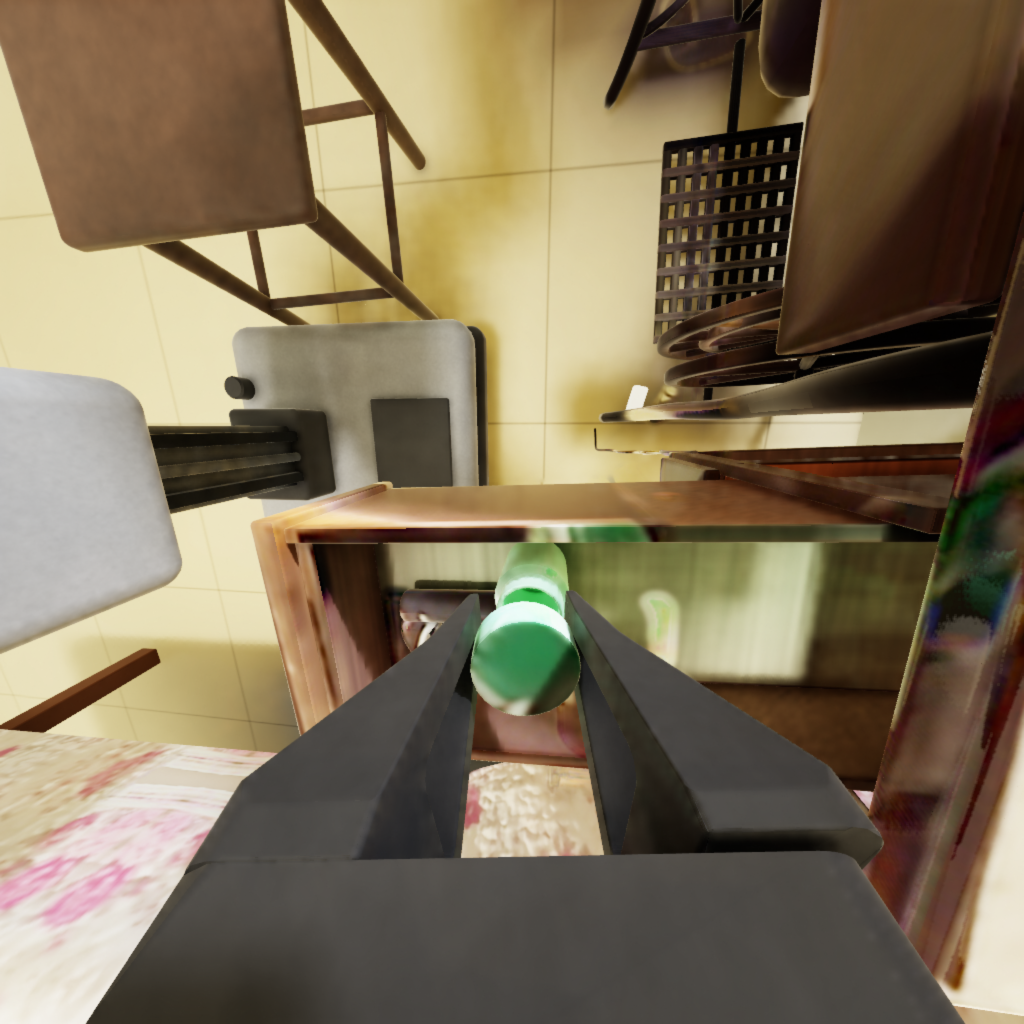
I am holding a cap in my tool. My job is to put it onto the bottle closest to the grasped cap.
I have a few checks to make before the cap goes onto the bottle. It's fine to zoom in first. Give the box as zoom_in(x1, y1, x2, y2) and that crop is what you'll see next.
zoom_in(410, 520, 610, 720)
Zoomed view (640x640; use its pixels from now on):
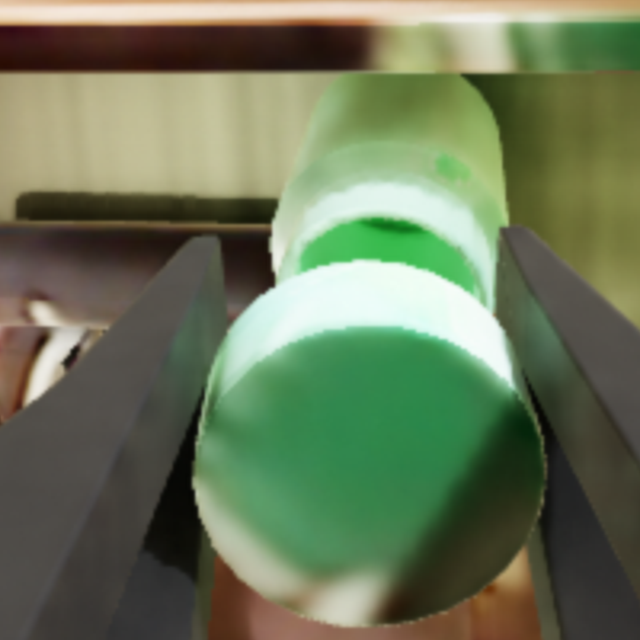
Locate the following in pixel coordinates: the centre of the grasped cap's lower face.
(365, 402)
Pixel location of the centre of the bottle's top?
(382, 308)
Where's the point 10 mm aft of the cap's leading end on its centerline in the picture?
(369, 476)
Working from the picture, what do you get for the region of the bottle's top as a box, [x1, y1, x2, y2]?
[272, 208, 493, 404]
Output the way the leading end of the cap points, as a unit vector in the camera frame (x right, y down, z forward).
[0.00, -0.23, 0.97]
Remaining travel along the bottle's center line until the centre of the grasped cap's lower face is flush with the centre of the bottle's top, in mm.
21 mm
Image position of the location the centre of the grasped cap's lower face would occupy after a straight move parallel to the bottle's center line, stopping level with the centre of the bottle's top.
(381, 282)
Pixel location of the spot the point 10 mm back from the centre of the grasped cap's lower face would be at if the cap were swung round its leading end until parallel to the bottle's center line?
(355, 477)
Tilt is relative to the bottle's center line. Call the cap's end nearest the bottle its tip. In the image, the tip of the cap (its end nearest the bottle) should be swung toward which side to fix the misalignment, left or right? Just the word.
right
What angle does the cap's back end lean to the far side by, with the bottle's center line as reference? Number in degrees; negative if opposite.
-2
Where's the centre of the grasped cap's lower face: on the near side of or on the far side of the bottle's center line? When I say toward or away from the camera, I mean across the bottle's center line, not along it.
near side
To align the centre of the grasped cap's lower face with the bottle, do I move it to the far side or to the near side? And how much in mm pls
3 mm to the far side
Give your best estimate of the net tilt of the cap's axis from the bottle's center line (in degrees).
7
